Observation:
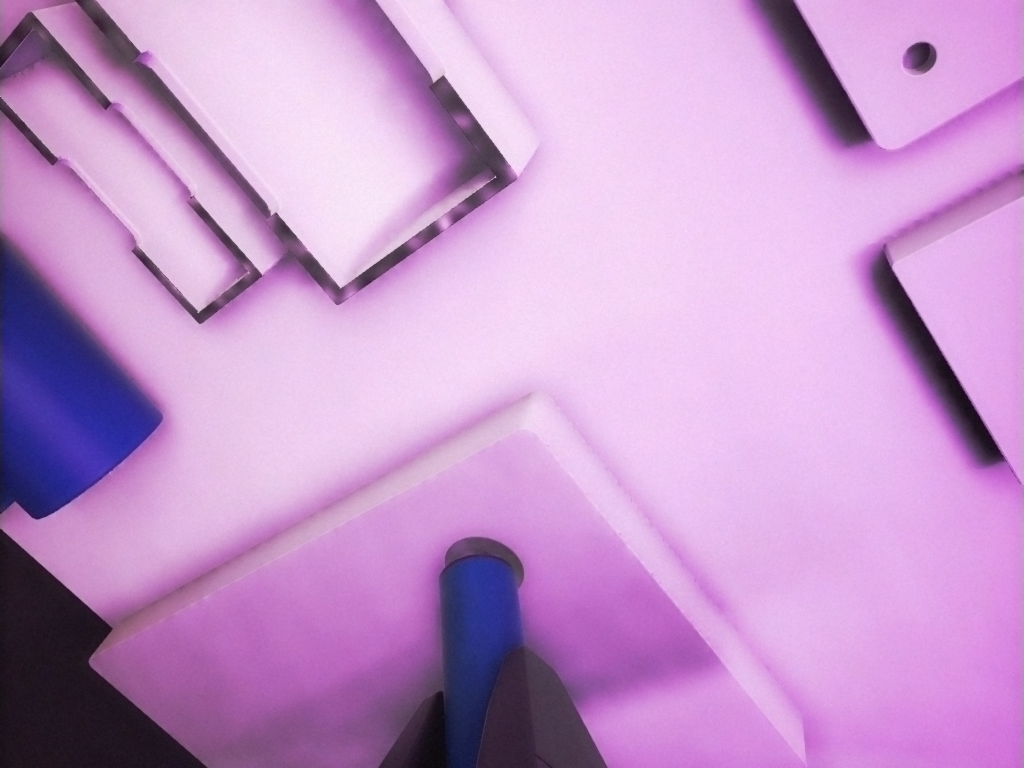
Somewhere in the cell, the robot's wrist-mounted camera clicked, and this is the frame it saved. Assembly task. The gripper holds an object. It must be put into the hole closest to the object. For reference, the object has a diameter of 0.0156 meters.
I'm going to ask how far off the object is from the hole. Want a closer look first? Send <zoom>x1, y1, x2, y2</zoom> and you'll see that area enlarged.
<zoom>310, 420, 600, 710</zoom>
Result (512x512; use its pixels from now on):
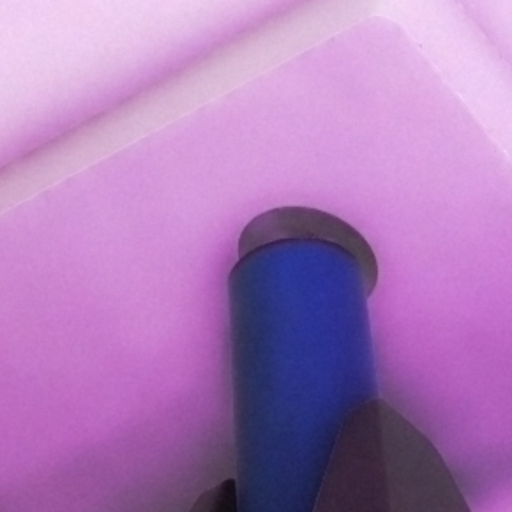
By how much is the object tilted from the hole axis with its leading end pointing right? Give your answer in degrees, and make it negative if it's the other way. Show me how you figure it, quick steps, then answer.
Leading end at [295, 279]
20 mm back along its center line: [309, 431]
If it were straight, that would be at [248, 414]
The difference has a component of 63.0 px right
At about 9.7 px/mm, that's 63.0 / 9.7 = 6.5 mm
Its tail end leans asin(6.5 / 20) = 19° that way, so its leading end points left
=> -19
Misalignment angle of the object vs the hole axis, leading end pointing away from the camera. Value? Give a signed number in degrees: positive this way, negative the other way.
-2
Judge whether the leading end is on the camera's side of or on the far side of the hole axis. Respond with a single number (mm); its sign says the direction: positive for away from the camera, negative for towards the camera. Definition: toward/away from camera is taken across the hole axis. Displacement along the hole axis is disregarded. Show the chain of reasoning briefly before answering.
Leading end at [295, 279], hole at [306, 262]
Gap along the axis ≈ 5.9 mm
Pushed straight in, it lands at [307, 244]
Its miss has a component of 17.5 px towards the camera
Scale that way ≈ 6.15 px/mm
Offset = 17.5 / 6.15 = 2.8 mm
=> -2.8
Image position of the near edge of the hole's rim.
[324, 212]
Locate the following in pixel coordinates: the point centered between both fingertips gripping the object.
[321, 454]
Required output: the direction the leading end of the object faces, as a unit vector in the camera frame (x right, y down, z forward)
[-0.10, -0.61, 0.79]
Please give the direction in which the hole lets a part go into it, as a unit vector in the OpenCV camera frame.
[0.21, -0.51, 0.84]
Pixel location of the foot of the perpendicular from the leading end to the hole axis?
[294, 298]
